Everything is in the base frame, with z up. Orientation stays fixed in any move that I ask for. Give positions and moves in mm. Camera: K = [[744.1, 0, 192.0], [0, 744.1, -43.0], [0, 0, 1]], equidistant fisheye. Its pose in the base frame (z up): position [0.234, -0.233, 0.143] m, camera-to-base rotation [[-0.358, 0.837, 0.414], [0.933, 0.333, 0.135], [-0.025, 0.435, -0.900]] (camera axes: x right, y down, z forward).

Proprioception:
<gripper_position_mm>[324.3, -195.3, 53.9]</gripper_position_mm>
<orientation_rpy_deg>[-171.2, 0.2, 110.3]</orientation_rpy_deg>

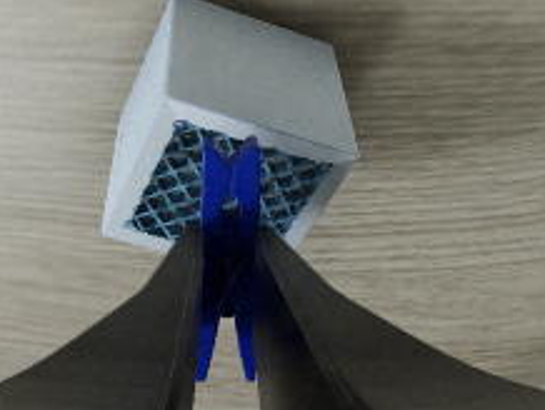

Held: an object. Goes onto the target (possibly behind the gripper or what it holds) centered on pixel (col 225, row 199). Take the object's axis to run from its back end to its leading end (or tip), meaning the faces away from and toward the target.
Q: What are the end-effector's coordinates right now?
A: [324.3, -195.3, 53.9]
